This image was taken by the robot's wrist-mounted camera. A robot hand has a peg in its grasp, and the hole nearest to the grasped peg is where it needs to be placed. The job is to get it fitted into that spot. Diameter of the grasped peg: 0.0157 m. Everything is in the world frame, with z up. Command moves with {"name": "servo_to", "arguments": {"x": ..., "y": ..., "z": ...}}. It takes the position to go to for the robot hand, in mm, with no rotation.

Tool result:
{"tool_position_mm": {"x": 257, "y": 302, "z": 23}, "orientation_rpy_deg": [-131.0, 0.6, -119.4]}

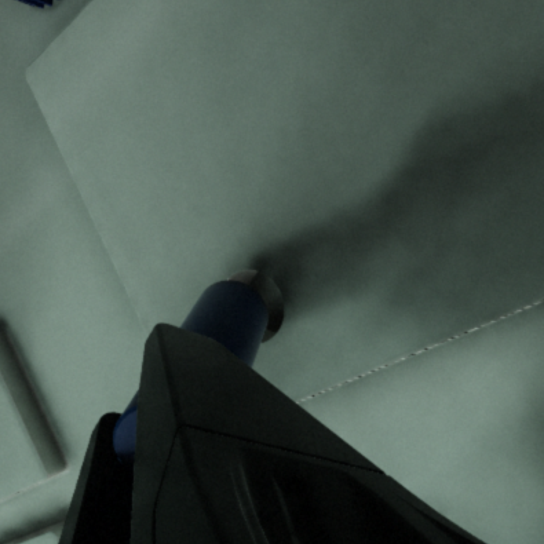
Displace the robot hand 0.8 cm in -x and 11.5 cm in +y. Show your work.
Now at {"x": 257, "y": 302, "z": 23}
Move by {"x": -8, "y": 115, "z": 0}
x: 257 - 8 = 249
y: 302 + 115 = 417
z: 23 + 0 = 23
So: {"name": "servo_to", "arguments": {"x": 249, "y": 417, "z": 23}}
